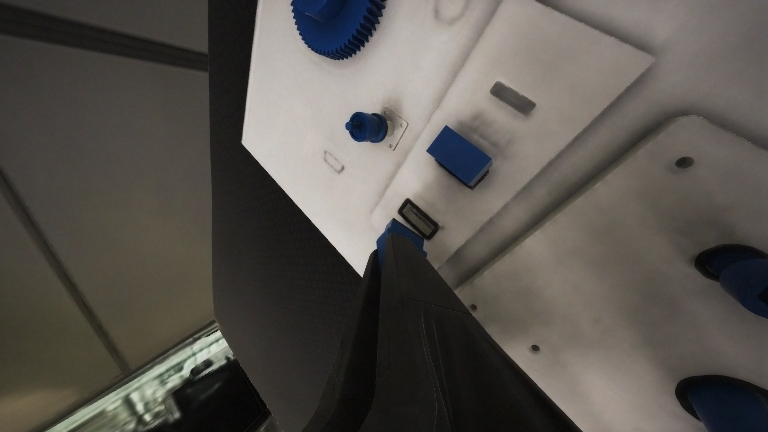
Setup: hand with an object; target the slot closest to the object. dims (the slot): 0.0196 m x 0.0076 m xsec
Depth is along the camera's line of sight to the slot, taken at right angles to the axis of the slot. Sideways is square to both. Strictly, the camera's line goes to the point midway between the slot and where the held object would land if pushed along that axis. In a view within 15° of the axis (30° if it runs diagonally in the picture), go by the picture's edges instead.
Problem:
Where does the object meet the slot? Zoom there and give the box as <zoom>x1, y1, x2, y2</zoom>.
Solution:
<zoom>350, 180, 450, 280</zoom>
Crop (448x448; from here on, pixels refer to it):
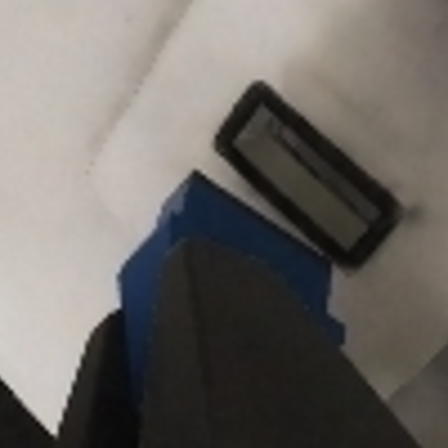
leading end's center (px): [247, 233]
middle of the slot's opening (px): [302, 177]
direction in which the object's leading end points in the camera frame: [0.22, -0.56, 0.80]
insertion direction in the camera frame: [0.56, -0.26, 0.79]
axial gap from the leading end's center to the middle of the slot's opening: 15.6 mm
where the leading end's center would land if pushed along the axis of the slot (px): [310, 192]
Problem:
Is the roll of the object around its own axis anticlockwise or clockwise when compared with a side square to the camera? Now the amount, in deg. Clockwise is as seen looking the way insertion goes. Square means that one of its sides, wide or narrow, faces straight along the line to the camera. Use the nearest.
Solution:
clockwise, 26 deg
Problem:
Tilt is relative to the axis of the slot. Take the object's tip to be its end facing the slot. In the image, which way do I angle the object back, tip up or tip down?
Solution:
Tip down
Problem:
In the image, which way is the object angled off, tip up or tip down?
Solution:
Tip up
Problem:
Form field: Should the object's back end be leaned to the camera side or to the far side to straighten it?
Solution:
The back end should be leaned 5° to the far side.
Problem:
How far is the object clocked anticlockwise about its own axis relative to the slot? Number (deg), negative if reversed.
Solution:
-6
